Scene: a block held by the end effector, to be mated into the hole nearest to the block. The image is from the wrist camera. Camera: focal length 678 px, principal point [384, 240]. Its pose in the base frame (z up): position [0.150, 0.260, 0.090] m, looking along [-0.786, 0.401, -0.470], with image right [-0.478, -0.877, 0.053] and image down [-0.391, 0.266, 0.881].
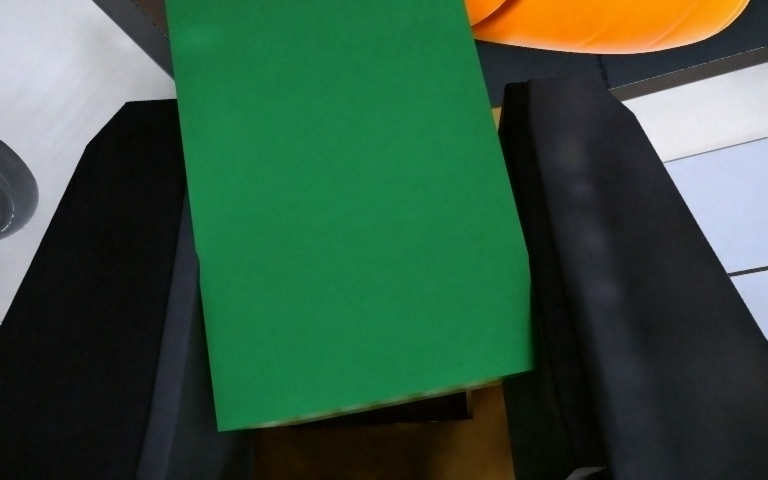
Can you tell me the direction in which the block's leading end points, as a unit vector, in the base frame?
[-0.88, 0.42, -0.23]
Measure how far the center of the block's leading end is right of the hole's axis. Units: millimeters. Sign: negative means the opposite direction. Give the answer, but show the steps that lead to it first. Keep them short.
Leading end at [369, 262], hole at [367, 288]
Gap along the axis ≈ 18.8 mm
Pushed straight in, it lands at [378, 288]
Its miss has a component of 11.3 px right
Scale that way ≈ 6.18 px/mm
Offset = 11.3 / 6.18 = 1.8 mm
Answer: 1.8
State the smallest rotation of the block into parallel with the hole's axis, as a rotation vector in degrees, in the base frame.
[0, 0, 1]
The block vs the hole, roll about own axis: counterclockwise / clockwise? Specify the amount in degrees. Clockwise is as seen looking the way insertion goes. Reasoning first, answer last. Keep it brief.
Across its leading end, its midline runs from [274, 281] to [464, 244]
Matched to the hole, that would run from [273, 268] to [466, 256]
So it's rolled about 8° counterclockwise
Answer: counterclockwise, 8 degrees
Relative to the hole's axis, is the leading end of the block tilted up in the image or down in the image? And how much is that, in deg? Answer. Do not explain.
0 degrees
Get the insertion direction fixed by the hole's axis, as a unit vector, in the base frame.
[-0.88, 0.41, -0.23]
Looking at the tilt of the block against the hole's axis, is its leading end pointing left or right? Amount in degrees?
left, 1 degree
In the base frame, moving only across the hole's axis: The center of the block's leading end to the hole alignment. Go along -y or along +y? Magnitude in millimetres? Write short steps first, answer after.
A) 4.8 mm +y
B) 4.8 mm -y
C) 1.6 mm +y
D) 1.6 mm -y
Move right ≈ -1.8 mm, along [-0.43, -0.90, 0.07]
Move down in the image ≈ 0.0 mm, along [-0.18, 0.16, 0.97]
y: -1.8 × -0.9 + 0.0 × 0.16 = 1.6 mm
Answer: C
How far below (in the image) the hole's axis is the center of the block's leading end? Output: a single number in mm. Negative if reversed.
0.0
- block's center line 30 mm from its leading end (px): [350, 191]
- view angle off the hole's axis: 12 degrees
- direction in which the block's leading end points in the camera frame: [0.04, 0.25, 0.97]
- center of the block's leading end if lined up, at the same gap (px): [356, 263]
